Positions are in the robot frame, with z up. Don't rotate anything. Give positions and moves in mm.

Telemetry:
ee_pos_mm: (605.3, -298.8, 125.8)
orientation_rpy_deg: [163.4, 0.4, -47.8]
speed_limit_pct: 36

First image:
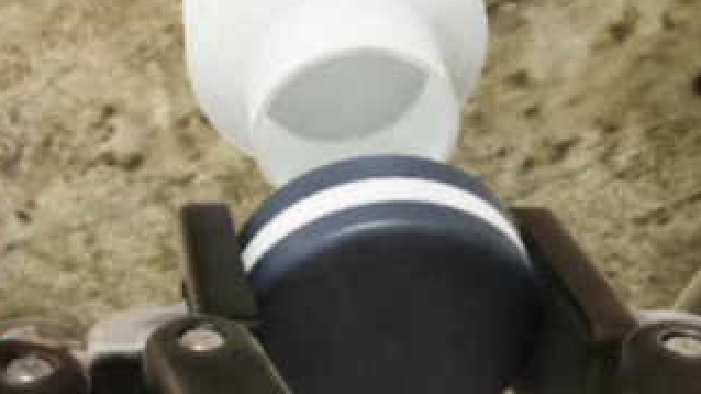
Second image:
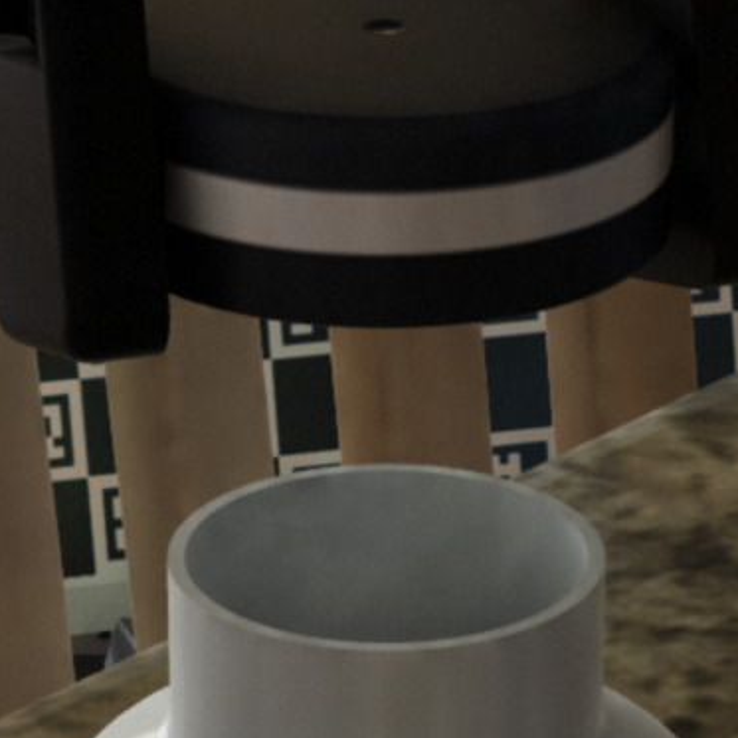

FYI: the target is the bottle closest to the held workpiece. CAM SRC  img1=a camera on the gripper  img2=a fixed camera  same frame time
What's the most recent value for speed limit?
36%
